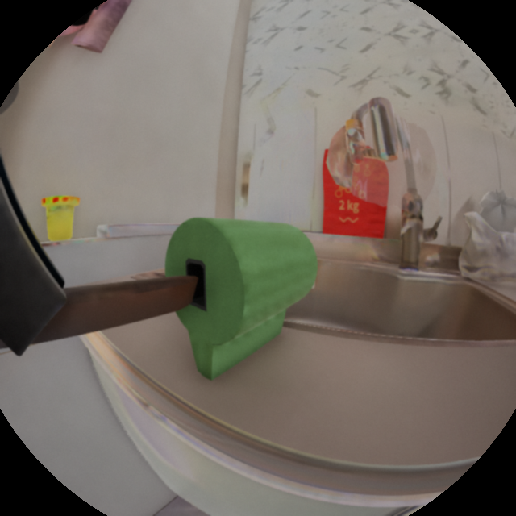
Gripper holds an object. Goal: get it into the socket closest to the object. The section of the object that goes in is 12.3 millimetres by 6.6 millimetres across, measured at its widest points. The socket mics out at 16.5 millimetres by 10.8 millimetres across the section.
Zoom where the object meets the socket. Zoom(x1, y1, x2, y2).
zoom(70, 220, 220, 370)
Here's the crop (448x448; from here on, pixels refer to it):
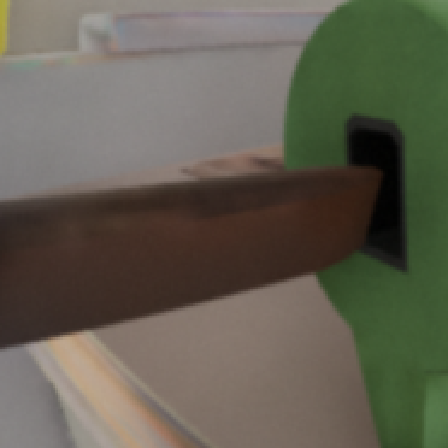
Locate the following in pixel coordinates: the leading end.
(373, 206)
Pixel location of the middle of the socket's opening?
(374, 191)
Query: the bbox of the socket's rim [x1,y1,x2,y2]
[349, 126, 402, 256]
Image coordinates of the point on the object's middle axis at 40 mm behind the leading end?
(47, 266)
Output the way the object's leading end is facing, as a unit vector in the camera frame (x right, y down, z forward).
[0.60, -0.06, 0.80]
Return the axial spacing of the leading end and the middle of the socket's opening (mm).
3 mm
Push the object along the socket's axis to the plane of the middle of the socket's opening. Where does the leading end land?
(393, 201)
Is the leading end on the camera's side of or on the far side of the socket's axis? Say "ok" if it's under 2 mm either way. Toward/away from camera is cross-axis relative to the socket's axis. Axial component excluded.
Camera's side
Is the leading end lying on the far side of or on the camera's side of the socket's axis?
Camera's side
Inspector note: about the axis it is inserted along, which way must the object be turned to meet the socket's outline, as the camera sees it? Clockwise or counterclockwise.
counterclockwise
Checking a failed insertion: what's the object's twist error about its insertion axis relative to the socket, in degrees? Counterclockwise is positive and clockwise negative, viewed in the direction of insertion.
-23°
